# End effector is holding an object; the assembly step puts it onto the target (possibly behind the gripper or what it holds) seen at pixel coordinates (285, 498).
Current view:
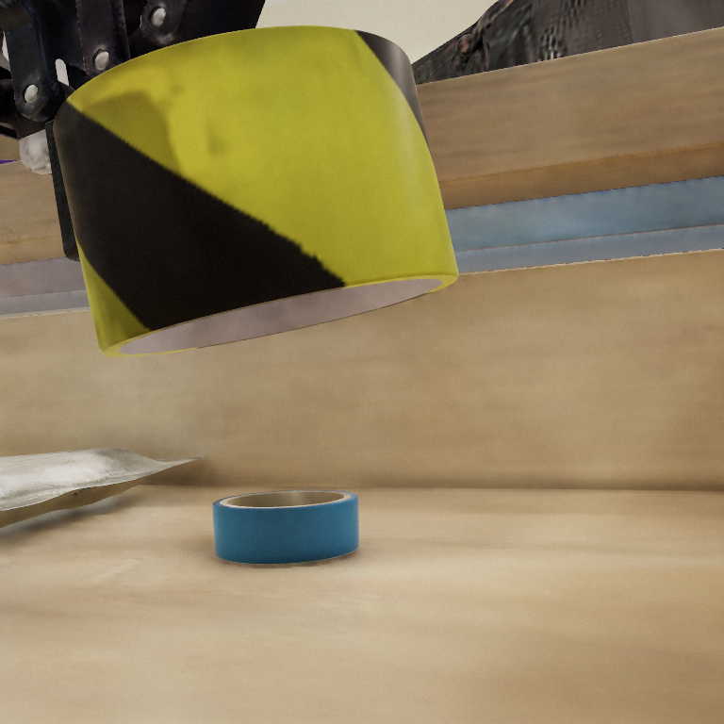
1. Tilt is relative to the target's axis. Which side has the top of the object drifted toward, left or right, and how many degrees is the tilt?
Left, 10°
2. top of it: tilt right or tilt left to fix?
right
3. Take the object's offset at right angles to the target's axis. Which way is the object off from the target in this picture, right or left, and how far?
Right, 1.1 mm
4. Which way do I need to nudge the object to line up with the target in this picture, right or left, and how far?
Left, 1.1 mm
